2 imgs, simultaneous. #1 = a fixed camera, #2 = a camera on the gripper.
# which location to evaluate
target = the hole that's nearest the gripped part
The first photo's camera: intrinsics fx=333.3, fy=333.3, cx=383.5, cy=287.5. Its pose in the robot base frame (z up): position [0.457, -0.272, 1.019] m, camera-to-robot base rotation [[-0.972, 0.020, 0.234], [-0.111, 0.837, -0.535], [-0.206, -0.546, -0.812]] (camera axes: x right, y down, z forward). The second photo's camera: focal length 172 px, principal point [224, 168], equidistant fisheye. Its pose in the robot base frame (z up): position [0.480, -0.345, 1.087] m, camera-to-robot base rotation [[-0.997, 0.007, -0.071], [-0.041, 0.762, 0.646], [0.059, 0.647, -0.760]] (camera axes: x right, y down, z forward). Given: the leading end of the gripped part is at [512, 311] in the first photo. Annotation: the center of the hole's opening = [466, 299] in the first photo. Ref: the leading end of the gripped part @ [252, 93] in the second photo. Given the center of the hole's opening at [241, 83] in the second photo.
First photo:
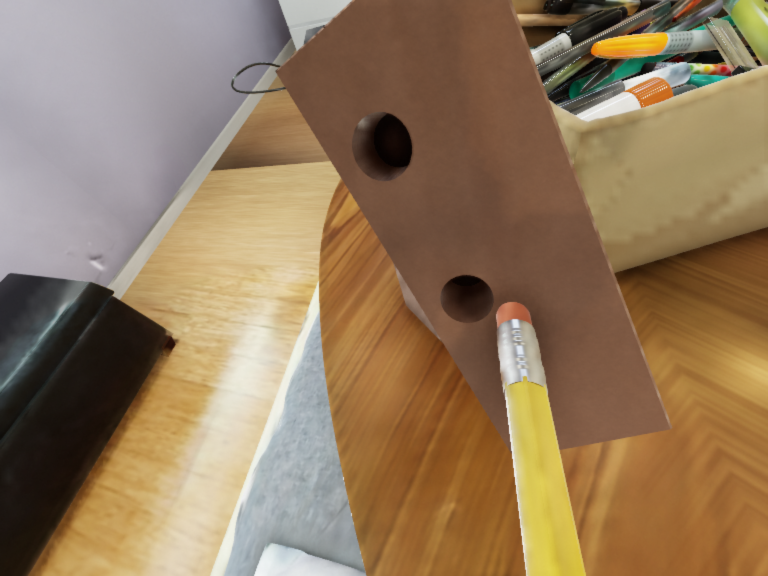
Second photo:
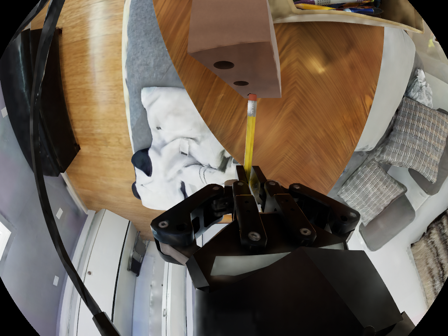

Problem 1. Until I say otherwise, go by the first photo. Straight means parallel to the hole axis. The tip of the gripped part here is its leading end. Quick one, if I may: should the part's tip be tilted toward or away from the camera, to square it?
Away
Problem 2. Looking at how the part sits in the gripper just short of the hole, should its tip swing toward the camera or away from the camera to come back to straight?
Its tip should swing 17° away from the camera.
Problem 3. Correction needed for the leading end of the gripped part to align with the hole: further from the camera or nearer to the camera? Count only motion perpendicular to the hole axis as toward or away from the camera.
further
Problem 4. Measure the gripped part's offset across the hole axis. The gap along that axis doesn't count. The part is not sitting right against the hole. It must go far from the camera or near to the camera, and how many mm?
Far from the camera, by 1 mm.
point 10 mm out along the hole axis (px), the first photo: [467, 322]
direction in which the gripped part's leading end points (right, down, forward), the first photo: [0.15, -0.70, 0.70]
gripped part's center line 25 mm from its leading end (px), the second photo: [251, 123]
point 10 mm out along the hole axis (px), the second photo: [241, 94]
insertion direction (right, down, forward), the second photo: [0.01, -0.98, -0.19]
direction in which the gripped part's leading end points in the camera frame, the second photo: [0.02, -0.88, -0.47]
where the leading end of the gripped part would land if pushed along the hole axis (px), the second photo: [252, 83]
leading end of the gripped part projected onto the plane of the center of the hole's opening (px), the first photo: [507, 291]
